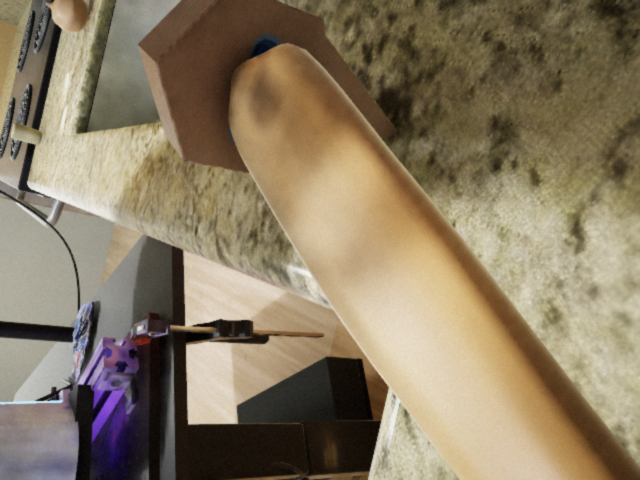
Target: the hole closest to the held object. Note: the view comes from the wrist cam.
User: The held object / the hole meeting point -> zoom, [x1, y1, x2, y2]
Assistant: [80, 0, 450, 370]
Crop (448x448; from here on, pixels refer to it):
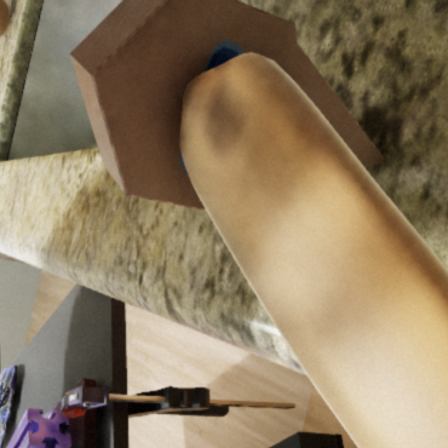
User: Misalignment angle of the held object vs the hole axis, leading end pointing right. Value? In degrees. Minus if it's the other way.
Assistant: 7
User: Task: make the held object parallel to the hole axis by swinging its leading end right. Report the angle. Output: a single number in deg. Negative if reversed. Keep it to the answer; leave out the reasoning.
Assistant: -7
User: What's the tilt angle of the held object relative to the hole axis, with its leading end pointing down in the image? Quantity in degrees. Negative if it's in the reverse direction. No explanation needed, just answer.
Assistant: -4
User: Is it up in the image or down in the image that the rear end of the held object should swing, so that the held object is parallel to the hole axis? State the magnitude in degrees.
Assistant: up, 4°
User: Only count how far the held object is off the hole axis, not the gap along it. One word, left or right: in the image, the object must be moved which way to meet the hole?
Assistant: right
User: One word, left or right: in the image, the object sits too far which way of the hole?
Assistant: left
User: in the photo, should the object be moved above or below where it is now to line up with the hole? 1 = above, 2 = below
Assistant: 2
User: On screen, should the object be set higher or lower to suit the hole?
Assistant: lower
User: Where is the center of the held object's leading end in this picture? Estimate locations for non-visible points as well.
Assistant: [200, 97]
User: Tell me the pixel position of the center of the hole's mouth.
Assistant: [211, 109]
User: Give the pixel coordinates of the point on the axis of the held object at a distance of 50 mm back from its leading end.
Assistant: [257, 180]
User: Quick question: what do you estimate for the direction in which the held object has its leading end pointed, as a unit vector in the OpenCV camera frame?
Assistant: [-0.33, -0.55, 0.77]
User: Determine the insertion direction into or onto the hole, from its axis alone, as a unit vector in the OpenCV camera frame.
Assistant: [-0.44, -0.46, 0.77]
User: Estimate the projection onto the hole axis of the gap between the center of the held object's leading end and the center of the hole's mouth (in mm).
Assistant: 1.3 mm
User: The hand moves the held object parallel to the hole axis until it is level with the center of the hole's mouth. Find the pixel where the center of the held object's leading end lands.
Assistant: [199, 96]
